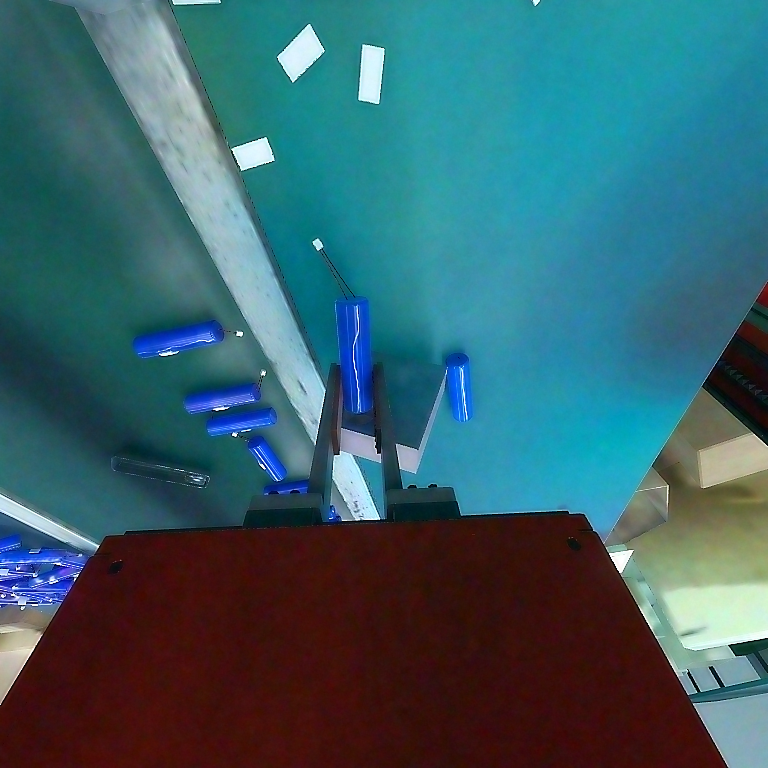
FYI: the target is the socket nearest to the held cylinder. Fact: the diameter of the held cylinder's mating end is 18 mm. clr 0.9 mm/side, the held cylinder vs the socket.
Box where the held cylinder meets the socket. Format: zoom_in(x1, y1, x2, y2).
zoom_in(280, 320, 420, 460)
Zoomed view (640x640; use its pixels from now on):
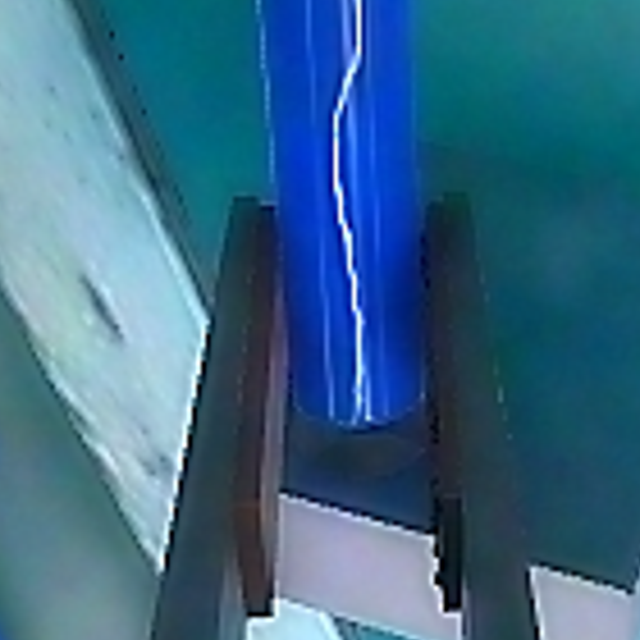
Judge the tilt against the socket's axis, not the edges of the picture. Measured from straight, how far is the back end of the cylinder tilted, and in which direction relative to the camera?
15.7°, away from the camera
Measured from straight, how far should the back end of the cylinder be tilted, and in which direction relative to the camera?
15.7°, toward the camera
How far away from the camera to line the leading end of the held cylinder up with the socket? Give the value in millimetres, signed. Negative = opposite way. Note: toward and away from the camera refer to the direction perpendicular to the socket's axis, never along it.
-0.3
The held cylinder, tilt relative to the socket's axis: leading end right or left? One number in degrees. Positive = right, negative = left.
-1.5
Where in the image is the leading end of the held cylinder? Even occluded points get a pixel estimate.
[359, 396]
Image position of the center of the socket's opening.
[365, 423]
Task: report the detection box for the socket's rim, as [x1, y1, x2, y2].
[293, 372, 436, 478]
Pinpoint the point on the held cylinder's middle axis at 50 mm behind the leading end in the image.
[335, 44]
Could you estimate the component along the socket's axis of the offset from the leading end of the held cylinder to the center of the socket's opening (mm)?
5.1 mm
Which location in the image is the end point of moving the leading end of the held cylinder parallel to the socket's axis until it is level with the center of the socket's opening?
[362, 422]
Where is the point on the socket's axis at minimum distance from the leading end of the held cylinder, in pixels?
[362, 398]
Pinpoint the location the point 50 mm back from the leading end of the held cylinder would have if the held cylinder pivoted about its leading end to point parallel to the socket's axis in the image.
[329, 96]
